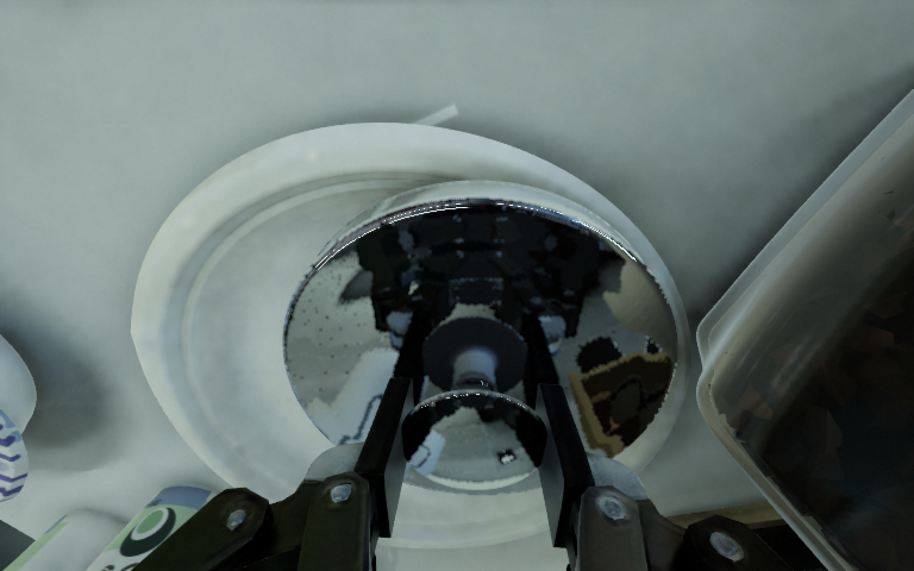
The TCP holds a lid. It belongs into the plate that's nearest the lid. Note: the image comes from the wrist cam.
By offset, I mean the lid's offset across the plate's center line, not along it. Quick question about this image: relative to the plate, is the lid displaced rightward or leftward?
It's displaced rightward.
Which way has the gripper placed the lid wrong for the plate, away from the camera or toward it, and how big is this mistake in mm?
Toward the camera, 37.3 mm.
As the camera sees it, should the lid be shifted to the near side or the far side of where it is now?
the far side
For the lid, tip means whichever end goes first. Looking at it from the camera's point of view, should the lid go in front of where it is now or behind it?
behind
